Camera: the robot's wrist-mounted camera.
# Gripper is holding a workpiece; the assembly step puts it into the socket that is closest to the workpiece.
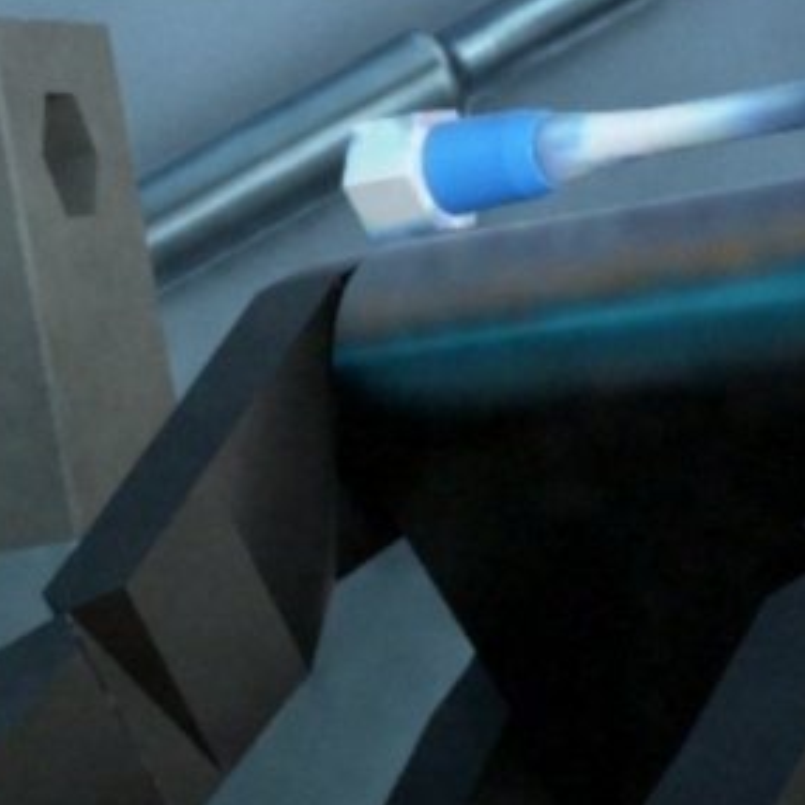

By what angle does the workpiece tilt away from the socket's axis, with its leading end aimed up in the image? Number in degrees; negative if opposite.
0
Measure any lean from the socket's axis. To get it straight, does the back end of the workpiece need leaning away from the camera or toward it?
Away from the camera
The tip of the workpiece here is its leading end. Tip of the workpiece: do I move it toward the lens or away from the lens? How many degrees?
Toward the lens, 18°
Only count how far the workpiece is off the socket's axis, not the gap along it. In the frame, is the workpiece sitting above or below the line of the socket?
Below
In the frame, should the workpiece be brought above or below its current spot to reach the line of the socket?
Above
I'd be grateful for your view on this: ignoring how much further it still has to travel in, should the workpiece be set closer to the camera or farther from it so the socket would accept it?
closer
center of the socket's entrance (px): [70, 155]
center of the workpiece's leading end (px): [378, 181]
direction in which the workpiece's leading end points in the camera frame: [-0.77, 0.16, 0.62]
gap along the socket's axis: 22.0 mm
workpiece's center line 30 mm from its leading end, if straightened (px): [799, 99]
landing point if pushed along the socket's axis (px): [95, 236]
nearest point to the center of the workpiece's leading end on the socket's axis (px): [354, 96]
